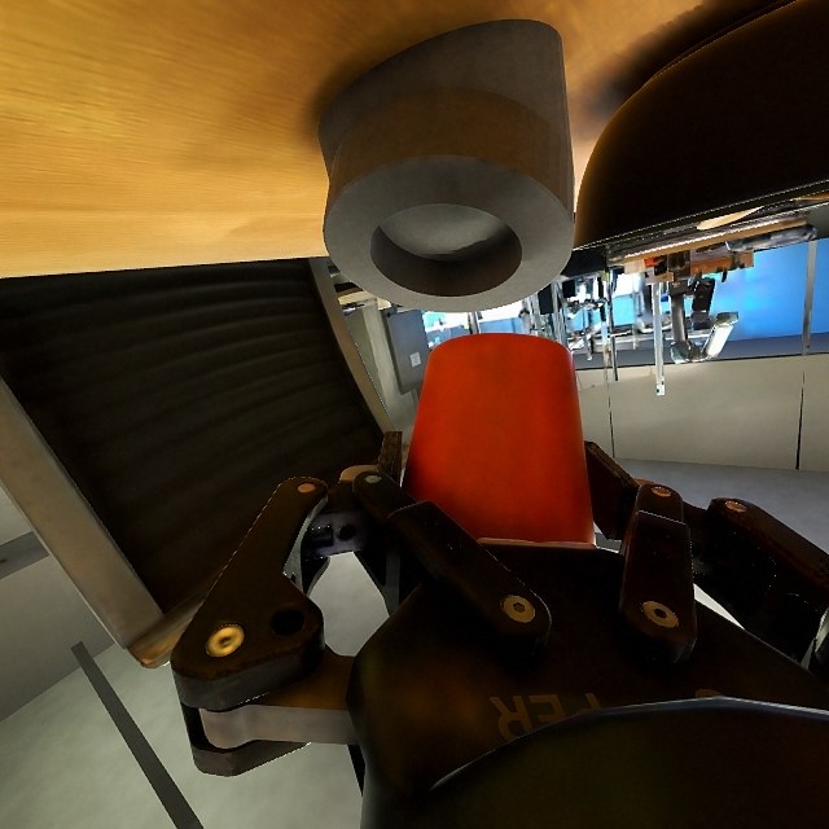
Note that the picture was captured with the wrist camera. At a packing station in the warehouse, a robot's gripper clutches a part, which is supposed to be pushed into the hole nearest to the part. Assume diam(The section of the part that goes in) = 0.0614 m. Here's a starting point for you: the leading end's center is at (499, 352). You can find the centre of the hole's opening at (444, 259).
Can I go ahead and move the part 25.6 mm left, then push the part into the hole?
Not yet. Tilt the part's tail end 5 deg to the near side, pivoting on its leading end. Then make that move, and slide it straight in.
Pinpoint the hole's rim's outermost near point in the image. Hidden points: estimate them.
(441, 203)
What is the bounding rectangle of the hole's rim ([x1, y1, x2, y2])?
[369, 203, 522, 296]
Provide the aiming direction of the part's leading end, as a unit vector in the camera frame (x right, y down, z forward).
[0.08, -0.99, 0.11]
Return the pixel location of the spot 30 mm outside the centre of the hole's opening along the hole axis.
(438, 322)
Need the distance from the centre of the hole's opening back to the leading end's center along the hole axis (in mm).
41.8 mm
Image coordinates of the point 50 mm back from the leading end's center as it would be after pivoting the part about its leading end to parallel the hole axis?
(492, 475)
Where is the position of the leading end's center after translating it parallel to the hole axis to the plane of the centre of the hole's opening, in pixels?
(503, 260)
